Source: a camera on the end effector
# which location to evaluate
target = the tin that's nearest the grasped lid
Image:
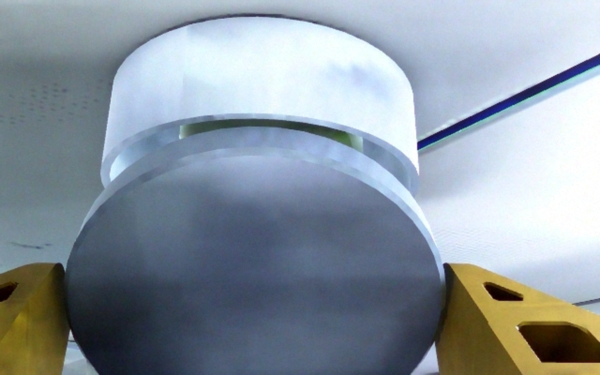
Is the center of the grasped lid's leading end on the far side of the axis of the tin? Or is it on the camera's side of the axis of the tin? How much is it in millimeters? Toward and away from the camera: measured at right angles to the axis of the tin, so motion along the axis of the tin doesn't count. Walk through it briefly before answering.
Leading end at [258, 288], tin at [262, 192]
Gap along the axis ≈ 21.3 mm
Pushed straight on, it lands at [261, 185]
Its miss has a component of 6.1 px towards the camera
Scale that way ≈ 1.93 px/mm
Offset = 6.1 / 1.93 = 3.2 mm
So: camera's side, 3.2 mm
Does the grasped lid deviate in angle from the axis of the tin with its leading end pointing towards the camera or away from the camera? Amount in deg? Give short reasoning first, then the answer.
If it were straight, the grasped lid would be seen about 75° from end-on
It's seen about 41° from end-on
Its rear end leans 75 - 41 = 34° towards the camera, so its leading end points away from the camera
So: away, 34°
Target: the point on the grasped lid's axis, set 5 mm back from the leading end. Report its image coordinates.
[257, 306]
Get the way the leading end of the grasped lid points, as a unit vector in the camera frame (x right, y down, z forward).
[-0.04, -0.52, 0.85]
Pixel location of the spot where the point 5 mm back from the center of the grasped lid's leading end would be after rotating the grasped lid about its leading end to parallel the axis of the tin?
[257, 314]
